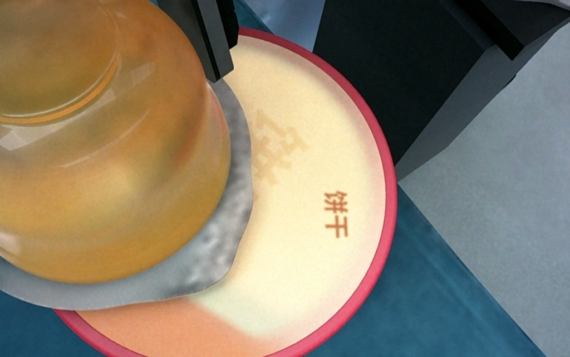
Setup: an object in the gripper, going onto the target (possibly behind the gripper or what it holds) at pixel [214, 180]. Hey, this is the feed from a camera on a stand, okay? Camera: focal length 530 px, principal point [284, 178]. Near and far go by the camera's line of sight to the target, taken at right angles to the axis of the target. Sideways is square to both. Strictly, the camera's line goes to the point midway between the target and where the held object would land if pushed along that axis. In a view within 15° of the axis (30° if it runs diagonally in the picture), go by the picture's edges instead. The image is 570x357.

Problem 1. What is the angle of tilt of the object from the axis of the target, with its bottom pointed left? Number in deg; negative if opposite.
-1
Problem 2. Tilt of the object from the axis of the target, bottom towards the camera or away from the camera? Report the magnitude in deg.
Towards, 4°
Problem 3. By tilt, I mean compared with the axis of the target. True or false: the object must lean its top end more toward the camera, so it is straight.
True
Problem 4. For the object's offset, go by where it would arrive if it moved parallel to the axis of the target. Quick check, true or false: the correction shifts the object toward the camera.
True
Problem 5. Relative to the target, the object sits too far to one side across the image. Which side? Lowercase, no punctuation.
left
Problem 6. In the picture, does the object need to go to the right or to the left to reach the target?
It needs to go to the right.
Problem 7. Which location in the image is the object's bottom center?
[112, 166]
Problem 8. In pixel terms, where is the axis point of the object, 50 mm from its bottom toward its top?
[54, 71]
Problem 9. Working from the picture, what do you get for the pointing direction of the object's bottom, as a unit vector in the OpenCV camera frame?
[-0.05, 0.39, 0.92]
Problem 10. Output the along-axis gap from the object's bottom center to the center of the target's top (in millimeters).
5.7 mm
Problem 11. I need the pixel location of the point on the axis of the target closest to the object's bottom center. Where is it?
[213, 174]
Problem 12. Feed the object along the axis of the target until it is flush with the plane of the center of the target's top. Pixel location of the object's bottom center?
[116, 173]
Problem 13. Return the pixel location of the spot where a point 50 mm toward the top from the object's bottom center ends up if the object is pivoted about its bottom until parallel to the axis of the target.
[64, 81]
